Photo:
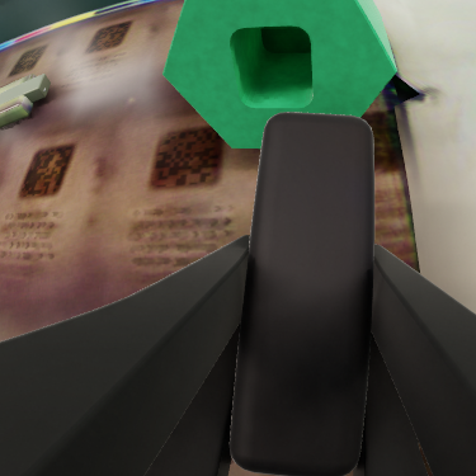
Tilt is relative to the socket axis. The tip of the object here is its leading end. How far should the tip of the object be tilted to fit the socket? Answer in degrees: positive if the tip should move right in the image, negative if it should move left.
+5°

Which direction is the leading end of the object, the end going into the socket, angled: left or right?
left

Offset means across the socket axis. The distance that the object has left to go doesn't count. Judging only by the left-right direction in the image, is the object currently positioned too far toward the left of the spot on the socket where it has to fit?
No

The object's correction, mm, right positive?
-13 mm

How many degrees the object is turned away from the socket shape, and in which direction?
4° clockwise

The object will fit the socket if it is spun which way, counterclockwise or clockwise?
counterclockwise

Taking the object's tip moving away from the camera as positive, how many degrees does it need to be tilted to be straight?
20°

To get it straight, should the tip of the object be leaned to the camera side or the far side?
Lean it 20° to the far side.

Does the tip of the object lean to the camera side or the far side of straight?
It leans to the camera side, by 20°.
